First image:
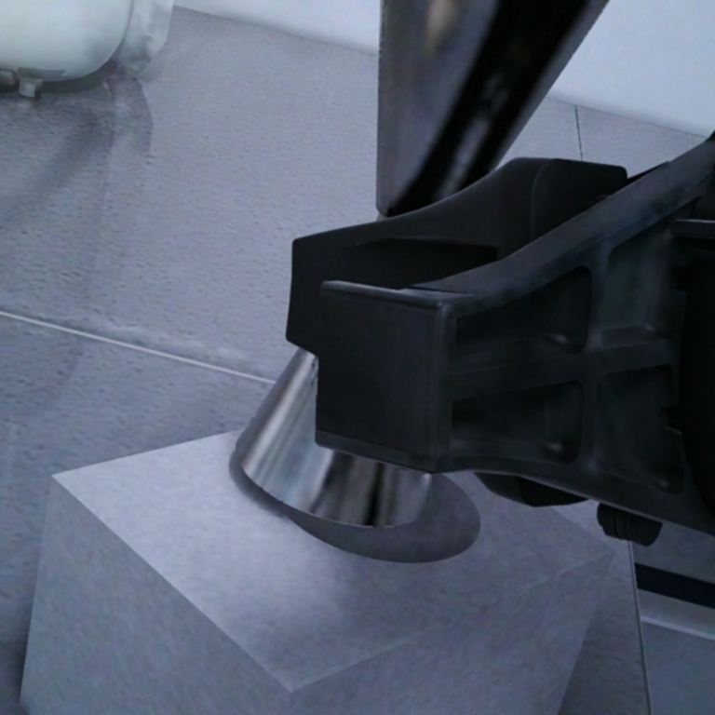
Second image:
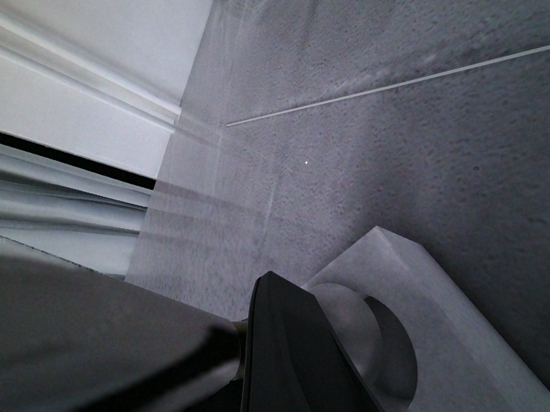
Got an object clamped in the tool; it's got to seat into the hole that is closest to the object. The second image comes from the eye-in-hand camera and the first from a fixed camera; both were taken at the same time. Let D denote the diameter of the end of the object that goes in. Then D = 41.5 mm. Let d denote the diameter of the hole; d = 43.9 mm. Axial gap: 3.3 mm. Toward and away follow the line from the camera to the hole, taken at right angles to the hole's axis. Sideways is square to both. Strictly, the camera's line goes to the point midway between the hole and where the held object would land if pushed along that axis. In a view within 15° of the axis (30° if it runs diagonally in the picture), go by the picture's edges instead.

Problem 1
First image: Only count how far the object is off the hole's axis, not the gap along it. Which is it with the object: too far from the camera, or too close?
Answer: Too far from the camera, 1.2 mm.

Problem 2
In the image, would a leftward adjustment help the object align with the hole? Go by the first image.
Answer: No

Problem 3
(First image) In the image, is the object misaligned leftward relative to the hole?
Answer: Yes

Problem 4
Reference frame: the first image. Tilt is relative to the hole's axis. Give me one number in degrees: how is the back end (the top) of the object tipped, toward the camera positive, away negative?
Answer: -3°

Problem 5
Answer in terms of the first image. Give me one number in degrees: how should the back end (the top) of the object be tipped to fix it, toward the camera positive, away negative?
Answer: +3°
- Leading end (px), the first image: (333, 471)
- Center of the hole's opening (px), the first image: (376, 500)
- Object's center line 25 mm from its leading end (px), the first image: (368, 363)
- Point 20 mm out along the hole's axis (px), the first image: (398, 414)
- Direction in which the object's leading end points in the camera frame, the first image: [-0.28, 0.89, 0.36]
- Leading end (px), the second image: (331, 335)
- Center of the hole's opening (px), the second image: (355, 351)
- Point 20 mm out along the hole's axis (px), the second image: (325, 358)
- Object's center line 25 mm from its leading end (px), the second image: (294, 341)
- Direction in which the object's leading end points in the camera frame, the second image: [0.66, 0.29, 0.69]
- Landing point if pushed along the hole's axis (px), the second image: (335, 335)
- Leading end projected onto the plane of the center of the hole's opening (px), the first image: (330, 485)

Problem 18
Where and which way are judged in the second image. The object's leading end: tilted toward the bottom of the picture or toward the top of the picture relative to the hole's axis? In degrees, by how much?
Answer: 0°
